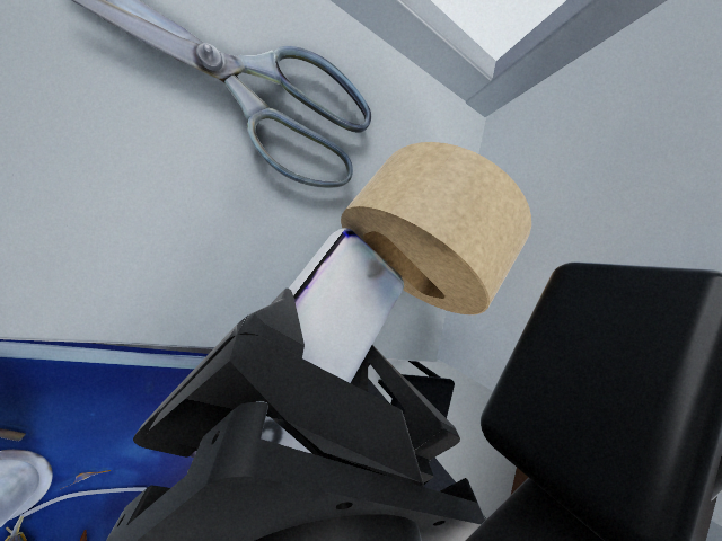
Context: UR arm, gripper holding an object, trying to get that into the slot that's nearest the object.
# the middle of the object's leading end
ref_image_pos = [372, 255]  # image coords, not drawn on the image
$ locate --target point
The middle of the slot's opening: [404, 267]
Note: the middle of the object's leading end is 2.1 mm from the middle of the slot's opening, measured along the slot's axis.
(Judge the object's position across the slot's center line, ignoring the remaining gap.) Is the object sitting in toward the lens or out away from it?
out
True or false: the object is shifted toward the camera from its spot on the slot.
False
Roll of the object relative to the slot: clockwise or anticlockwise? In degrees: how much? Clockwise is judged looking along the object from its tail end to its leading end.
Clockwise, 1°
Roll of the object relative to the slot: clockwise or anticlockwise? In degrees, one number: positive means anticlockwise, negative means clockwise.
-1
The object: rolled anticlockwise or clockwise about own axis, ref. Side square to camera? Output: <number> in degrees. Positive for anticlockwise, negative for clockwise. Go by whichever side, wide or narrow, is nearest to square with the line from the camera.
-21
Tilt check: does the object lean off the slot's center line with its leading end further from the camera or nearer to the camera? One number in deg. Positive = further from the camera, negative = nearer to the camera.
+8
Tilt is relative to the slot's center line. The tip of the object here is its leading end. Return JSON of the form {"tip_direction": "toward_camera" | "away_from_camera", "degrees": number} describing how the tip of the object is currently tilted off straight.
{"tip_direction": "away_from_camera", "degrees": 8}
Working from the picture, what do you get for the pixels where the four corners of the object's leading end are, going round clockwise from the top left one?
[338, 232], [350, 225], [405, 279], [390, 279]
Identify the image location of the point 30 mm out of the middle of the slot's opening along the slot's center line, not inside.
[380, 300]
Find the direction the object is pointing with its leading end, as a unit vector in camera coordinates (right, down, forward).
[0.52, -0.78, 0.35]
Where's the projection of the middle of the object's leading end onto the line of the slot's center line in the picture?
[402, 269]
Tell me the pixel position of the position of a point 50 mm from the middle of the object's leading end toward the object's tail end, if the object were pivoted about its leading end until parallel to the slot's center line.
[335, 305]
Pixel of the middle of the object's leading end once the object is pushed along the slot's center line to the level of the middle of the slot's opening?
[374, 253]
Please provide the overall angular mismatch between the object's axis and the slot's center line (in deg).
9°
